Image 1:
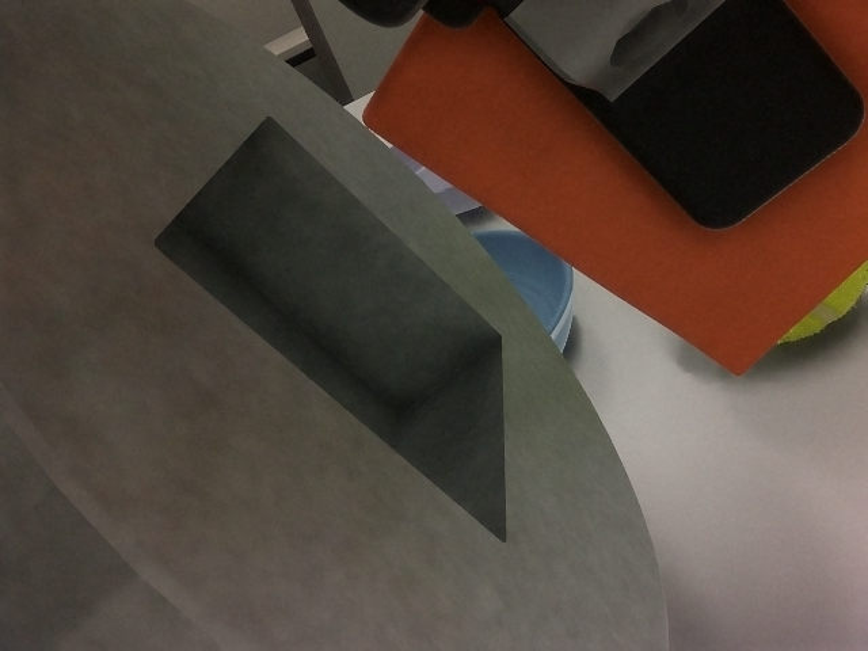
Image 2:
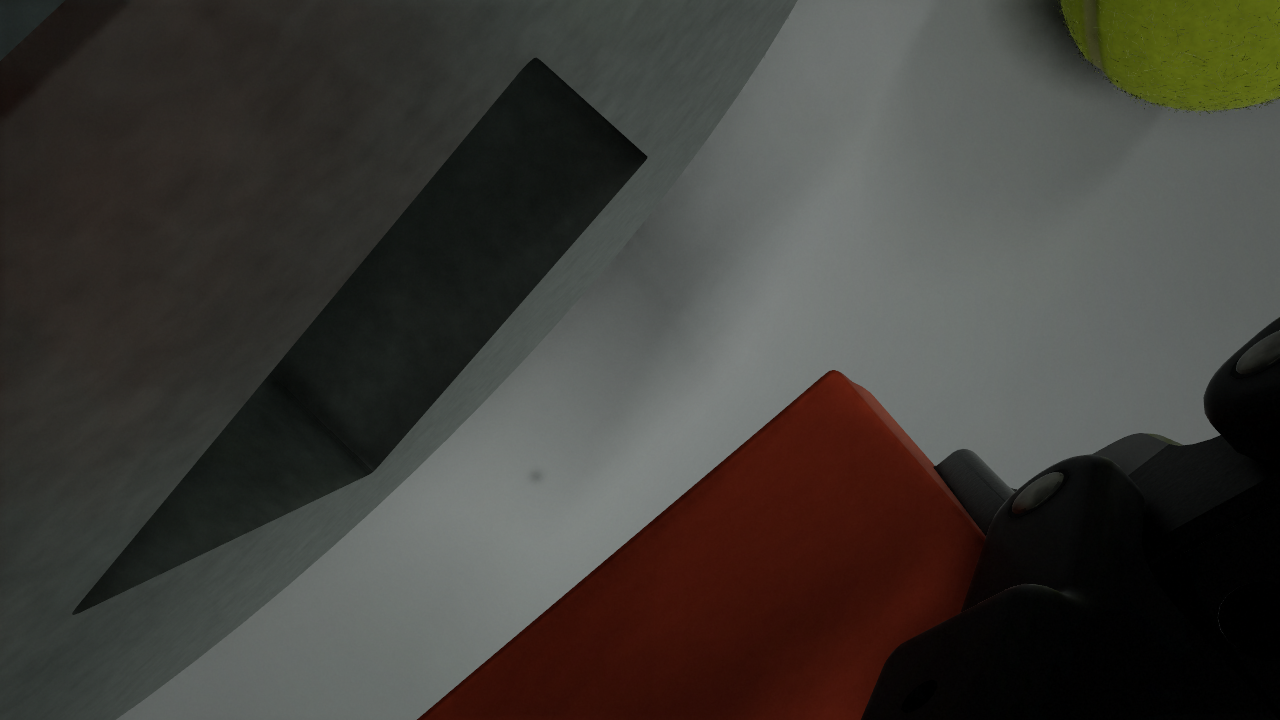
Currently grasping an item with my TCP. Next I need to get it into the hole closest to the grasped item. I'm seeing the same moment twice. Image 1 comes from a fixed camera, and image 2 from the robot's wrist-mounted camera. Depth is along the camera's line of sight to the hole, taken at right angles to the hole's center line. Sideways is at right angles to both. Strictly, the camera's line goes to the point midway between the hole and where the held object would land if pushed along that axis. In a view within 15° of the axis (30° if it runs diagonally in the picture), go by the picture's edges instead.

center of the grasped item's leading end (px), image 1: (559, 170)
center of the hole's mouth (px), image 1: (372, 301)
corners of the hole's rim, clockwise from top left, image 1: (268, 114), (501, 335), (506, 545), (150, 243)
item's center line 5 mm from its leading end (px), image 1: (579, 145)
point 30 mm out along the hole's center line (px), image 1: (500, 185)
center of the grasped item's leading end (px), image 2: (662, 542)
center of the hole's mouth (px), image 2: (426, 333)
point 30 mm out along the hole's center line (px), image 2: (606, 503)
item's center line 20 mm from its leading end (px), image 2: (766, 675)
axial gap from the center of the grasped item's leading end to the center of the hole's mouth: 38.4 mm
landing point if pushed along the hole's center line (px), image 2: (439, 332)
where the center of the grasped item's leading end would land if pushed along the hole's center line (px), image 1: (390, 318)
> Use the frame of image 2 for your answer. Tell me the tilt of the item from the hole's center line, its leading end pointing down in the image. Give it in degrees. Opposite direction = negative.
-9
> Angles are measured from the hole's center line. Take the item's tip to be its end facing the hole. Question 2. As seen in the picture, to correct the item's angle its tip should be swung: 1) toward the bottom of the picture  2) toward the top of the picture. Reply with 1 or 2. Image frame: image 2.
1
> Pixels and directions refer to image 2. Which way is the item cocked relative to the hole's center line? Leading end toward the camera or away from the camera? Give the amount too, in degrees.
away, 10 degrees
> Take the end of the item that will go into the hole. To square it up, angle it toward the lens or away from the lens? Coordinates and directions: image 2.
Toward the lens
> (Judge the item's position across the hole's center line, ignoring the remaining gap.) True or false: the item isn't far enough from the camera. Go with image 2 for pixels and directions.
False
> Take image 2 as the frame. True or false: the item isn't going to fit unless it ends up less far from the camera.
True
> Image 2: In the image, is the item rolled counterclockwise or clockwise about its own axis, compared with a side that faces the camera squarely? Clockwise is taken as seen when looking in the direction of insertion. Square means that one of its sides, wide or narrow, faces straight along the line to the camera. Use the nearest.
counterclockwise
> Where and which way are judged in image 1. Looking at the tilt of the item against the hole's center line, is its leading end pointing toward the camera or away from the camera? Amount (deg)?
away, 9 degrees
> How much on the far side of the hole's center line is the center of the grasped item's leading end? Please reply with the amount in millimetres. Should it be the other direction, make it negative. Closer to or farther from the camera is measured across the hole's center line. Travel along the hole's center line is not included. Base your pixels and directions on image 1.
1.0
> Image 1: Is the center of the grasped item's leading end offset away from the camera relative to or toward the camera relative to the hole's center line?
away
